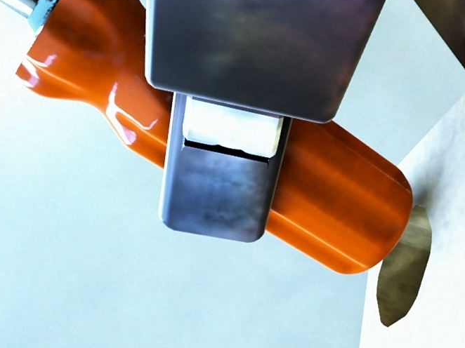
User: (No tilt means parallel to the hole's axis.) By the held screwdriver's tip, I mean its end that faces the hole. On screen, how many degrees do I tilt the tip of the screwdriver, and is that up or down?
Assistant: 14.6°, up
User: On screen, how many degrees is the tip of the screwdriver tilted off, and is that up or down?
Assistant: 14.6°, down
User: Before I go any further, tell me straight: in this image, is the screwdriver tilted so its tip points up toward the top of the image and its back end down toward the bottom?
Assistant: No
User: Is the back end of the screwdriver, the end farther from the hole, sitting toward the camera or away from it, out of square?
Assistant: Toward the camera
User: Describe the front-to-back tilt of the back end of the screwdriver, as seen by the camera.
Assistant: Leaning toward the camera
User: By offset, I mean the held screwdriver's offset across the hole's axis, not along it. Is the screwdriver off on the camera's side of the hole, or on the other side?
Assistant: the other side
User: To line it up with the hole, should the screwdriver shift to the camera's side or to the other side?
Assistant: the camera's side
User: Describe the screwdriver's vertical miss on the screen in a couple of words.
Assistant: Too far up
